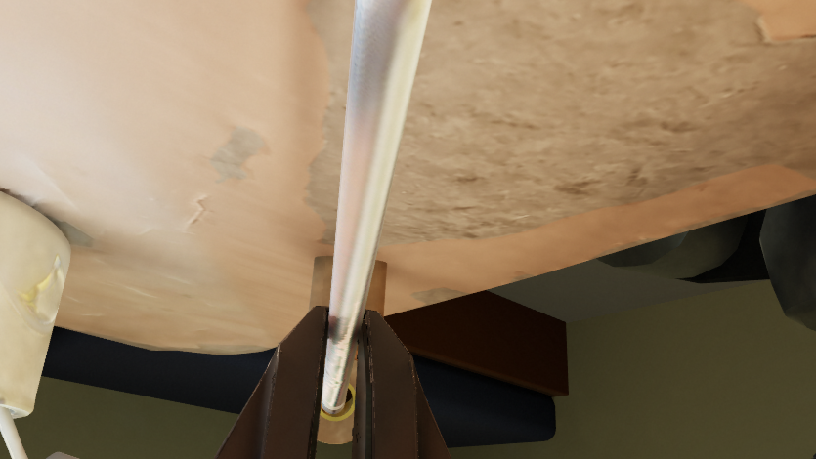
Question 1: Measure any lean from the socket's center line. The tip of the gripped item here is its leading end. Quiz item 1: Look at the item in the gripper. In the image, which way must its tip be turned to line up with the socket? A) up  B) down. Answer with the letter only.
A
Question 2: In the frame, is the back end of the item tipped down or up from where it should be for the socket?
up
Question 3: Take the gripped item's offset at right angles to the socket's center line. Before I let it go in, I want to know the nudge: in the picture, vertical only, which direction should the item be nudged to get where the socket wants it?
Down
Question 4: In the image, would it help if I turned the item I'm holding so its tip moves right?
Yes
